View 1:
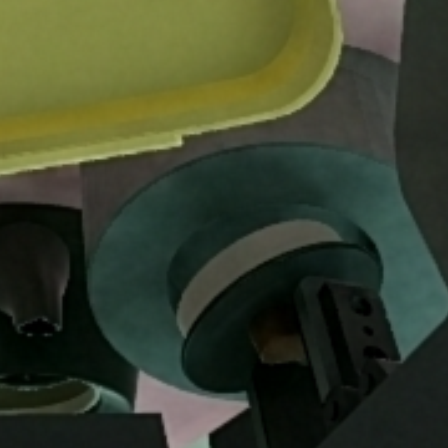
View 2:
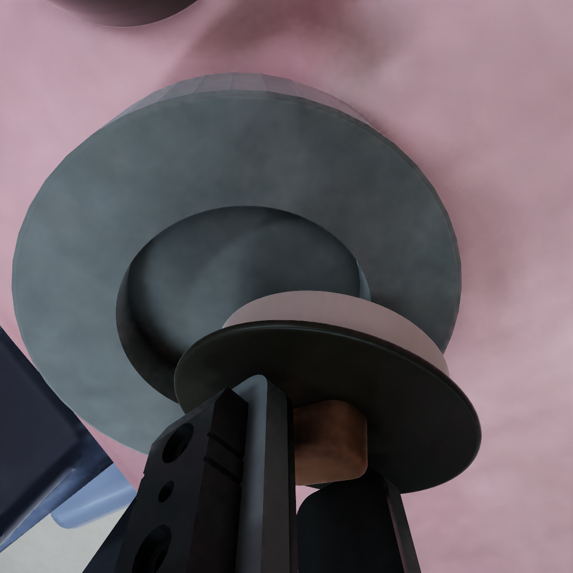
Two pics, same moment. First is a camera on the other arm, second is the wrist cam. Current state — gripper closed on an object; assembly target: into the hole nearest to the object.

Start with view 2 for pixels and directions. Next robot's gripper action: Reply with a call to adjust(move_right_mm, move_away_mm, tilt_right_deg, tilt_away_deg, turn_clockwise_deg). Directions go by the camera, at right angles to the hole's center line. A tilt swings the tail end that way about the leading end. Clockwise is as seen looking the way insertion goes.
adjust(-17.1, -4.3, 19, -13, 0)
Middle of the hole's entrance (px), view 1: (274, 280)
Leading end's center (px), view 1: (258, 281)
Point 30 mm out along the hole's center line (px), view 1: (289, 364)
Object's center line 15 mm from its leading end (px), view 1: (285, 325)
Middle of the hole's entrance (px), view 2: (247, 326)
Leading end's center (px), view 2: (328, 371)
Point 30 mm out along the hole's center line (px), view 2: (248, 418)
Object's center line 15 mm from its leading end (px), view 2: (316, 433)
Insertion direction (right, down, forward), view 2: [-0.08, -0.50, 0.86]
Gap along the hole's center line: 0.0152 m
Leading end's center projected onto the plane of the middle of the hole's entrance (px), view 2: (318, 330)
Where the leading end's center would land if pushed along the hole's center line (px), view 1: (251, 240)
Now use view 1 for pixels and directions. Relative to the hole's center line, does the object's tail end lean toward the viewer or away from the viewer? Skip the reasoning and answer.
Away
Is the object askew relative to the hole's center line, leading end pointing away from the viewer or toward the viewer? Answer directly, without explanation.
Toward
